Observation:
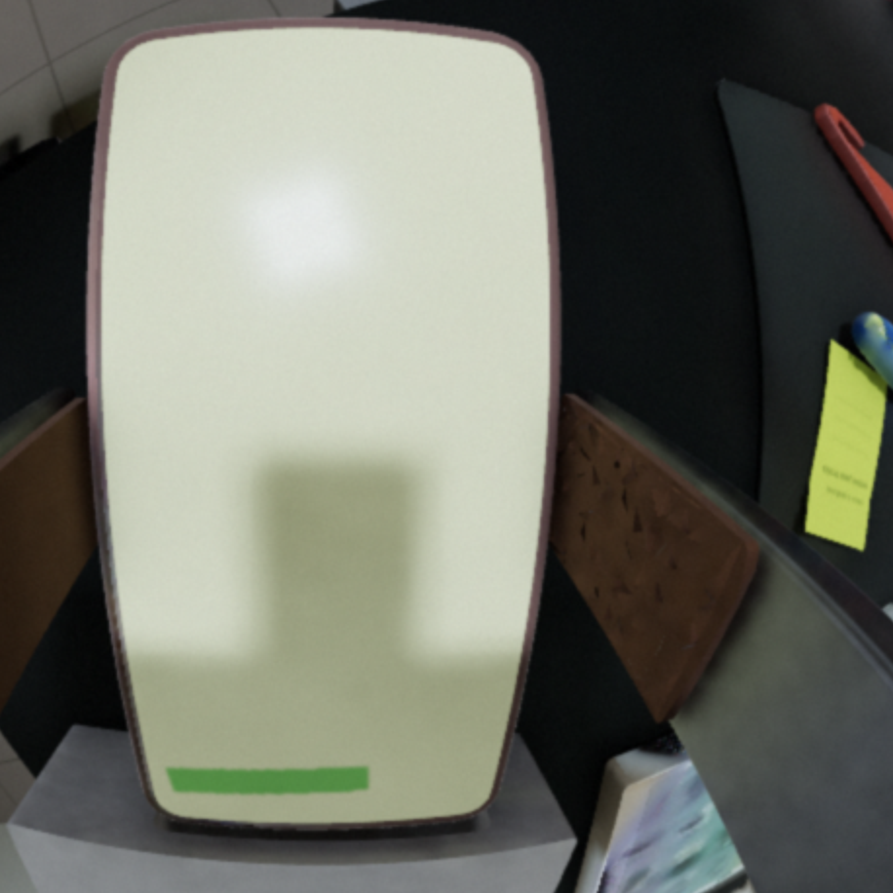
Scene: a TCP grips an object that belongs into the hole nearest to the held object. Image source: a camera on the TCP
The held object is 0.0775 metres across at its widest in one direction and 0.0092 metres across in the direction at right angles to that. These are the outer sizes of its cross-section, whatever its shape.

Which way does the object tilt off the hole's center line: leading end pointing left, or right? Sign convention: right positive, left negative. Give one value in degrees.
0
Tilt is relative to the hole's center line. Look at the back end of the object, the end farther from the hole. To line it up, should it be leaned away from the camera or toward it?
Away
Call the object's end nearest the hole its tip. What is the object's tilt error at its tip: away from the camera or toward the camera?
The tip is off by 2° away from the camera.
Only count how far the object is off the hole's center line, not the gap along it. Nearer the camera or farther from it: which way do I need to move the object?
Farther from it.
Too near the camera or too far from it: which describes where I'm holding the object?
Too near the camera.
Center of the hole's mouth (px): (322, 823)
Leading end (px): (320, 819)
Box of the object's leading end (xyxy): [167, 800, 469, 833]
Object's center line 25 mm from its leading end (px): (321, 738)
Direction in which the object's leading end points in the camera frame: [0.00, 0.98, 0.19]
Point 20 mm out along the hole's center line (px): (323, 762)
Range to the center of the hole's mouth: 13.3 cm
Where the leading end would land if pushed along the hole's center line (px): (320, 834)
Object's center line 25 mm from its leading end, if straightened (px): (322, 736)
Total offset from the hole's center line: 4 mm
